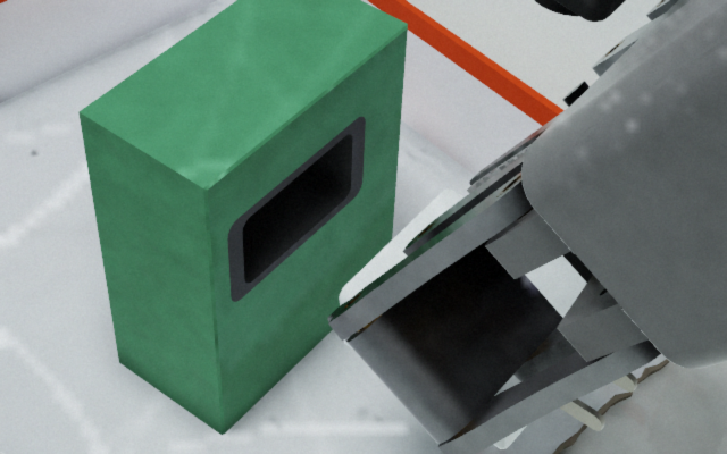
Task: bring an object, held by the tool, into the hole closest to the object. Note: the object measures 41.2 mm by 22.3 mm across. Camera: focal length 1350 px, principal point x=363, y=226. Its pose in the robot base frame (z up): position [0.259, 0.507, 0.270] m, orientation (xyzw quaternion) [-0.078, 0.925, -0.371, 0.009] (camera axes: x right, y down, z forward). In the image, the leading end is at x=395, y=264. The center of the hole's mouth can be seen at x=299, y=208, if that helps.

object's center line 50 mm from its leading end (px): x=569, y=373
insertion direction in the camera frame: [-0.79, -0.47, 0.40]
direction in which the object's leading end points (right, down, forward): [-0.76, -0.47, 0.44]

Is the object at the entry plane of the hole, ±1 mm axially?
no
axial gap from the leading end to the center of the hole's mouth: 30.4 mm
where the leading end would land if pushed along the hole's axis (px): x=297, y=205
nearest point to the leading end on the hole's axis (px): x=397, y=266

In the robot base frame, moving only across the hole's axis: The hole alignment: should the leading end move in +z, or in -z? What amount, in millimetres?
-z, 1.4 mm

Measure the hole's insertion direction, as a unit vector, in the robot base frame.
[0.87, -0.49, 0.00]

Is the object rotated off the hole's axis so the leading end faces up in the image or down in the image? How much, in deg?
up, 1°

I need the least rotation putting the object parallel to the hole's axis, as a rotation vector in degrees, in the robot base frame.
[-1, -1, 3]

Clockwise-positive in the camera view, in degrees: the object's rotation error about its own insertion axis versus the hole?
-6°

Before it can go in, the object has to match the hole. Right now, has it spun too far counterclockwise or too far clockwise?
counterclockwise

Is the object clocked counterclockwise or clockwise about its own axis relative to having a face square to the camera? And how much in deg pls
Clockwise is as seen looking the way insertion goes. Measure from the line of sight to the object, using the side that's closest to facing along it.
clockwise, 30°

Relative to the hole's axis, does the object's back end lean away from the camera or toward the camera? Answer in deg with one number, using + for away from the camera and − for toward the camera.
-3

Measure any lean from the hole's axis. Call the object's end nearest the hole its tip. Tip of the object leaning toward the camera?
No
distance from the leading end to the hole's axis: 1.7 mm
